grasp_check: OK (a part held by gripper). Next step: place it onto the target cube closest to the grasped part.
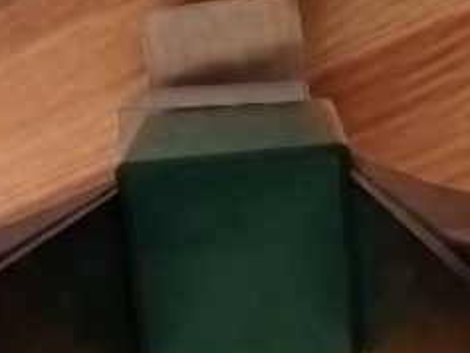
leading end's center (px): (243, 200)
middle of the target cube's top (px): (212, 200)
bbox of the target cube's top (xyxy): [115, 99, 308, 294]
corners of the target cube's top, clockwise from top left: (115, 109), (302, 99), (308, 289), (129, 294)
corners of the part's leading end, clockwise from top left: (138, 114), (332, 95), (344, 282), (162, 296)
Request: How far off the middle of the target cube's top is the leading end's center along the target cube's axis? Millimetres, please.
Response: Can't tell exactly from nearly end-on: roughly 0 to 15 mm. A look from the side would settle it.
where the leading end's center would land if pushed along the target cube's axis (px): (244, 194)
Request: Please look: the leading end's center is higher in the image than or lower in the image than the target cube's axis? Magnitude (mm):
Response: higher, 1.1 mm
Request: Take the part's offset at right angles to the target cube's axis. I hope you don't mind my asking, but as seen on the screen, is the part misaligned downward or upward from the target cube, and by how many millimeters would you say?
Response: Upward, 1.1 mm
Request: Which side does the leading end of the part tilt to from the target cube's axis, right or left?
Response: left
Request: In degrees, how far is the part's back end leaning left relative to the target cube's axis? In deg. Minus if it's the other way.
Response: -2
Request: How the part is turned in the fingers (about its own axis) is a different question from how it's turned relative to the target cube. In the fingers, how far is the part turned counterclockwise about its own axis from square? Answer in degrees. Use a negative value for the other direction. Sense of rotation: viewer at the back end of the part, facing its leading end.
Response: 0
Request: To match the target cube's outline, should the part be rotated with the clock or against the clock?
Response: with
